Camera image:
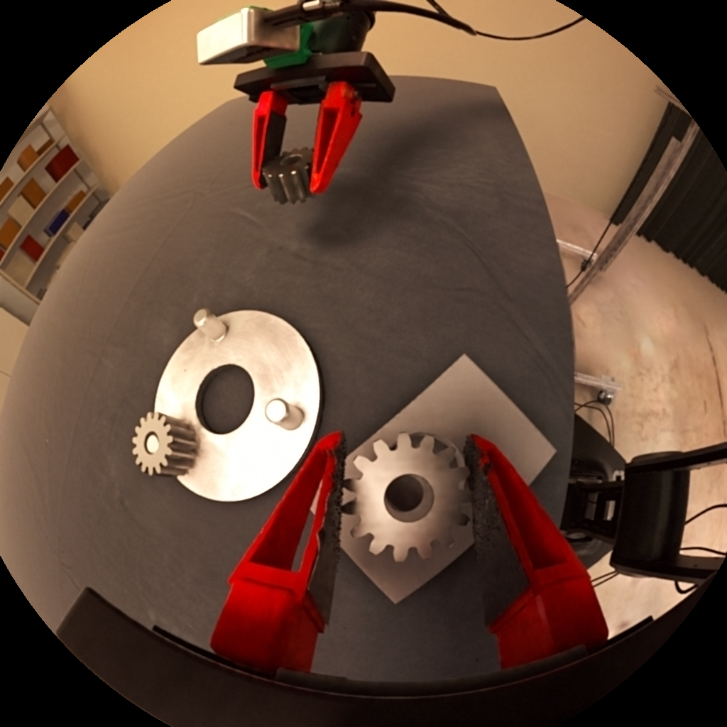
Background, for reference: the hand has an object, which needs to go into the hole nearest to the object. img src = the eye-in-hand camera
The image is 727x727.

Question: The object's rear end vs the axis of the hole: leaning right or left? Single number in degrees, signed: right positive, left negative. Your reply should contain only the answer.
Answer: 1
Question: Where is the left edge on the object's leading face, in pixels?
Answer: [350, 494]
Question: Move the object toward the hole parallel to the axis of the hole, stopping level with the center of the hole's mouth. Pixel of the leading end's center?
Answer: [402, 488]
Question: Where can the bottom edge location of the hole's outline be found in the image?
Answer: [423, 518]
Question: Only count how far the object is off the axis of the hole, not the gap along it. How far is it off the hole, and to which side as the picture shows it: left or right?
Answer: 10.6 mm to the left
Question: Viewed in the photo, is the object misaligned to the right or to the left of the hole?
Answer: Left
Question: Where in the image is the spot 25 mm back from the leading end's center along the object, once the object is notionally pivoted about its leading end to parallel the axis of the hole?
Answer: [407, 499]
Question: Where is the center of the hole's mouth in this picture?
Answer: [422, 475]
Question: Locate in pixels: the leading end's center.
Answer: [404, 493]
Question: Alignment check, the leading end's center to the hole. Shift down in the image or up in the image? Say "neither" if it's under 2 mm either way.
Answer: up
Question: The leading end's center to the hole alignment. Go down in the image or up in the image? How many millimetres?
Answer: up, 6.6 mm
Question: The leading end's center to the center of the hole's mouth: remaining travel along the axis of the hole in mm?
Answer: Hard to tell when looking along the axis: roughly 28 to 44 mm. A side view would settle it.
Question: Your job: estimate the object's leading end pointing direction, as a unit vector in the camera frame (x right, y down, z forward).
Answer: [0.09, 0.39, 0.92]
